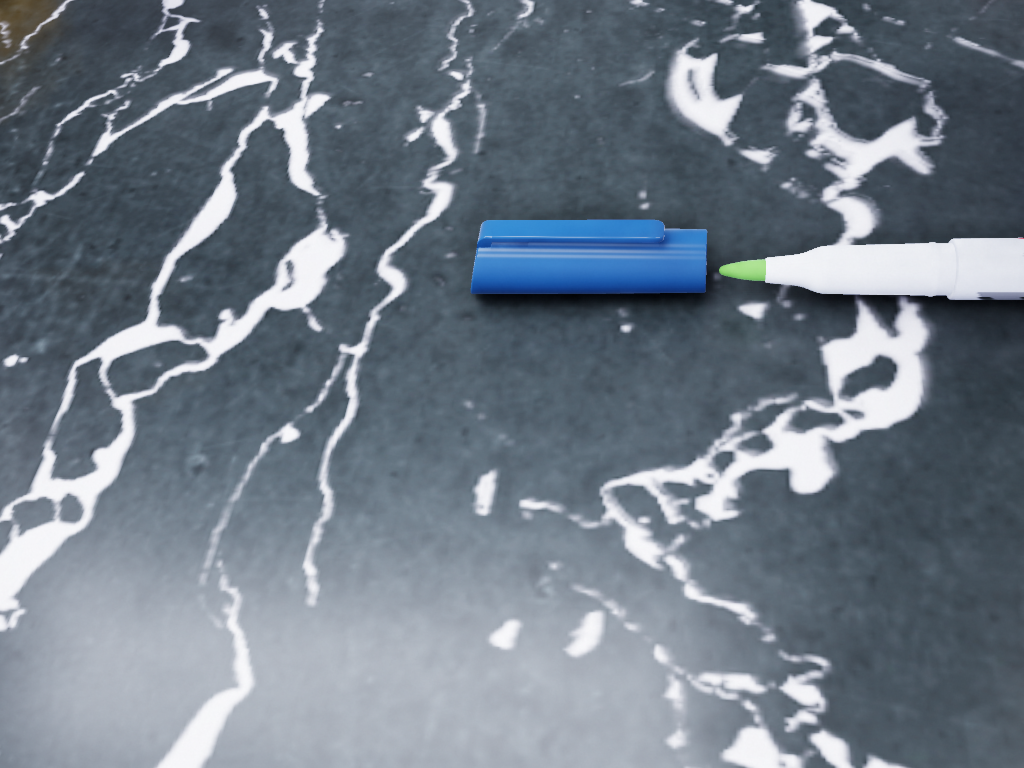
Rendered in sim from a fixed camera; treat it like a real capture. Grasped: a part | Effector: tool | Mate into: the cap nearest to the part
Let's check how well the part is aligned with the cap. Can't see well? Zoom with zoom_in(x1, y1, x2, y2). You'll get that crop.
zoom_in(650, 170, 890, 410)
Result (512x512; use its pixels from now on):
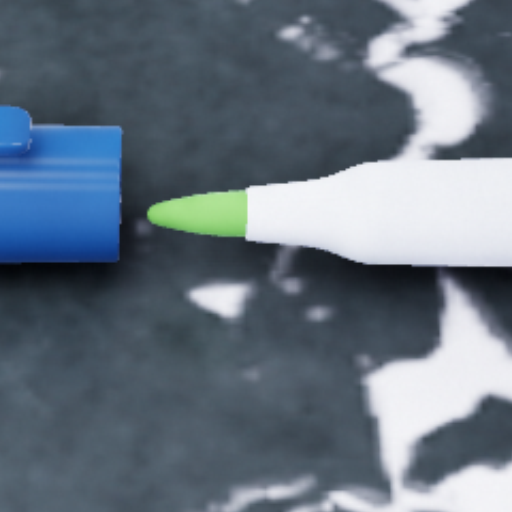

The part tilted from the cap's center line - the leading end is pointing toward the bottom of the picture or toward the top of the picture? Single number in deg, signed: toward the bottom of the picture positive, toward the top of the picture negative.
1

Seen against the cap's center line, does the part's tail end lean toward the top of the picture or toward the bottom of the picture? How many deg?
up, 1°

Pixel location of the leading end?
(147, 214)

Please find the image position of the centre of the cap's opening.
(120, 194)

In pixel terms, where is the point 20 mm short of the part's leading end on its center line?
(409, 212)

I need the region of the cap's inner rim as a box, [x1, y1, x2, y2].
[118, 136, 121, 252]

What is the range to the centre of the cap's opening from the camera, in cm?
18.2 cm

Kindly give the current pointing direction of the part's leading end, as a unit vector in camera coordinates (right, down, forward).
[-0.98, -0.01, 0.17]

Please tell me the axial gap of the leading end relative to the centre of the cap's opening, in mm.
2.2 mm

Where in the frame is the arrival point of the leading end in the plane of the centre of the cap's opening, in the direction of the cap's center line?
(119, 214)

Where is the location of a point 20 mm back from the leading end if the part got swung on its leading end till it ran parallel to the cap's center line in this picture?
(409, 215)
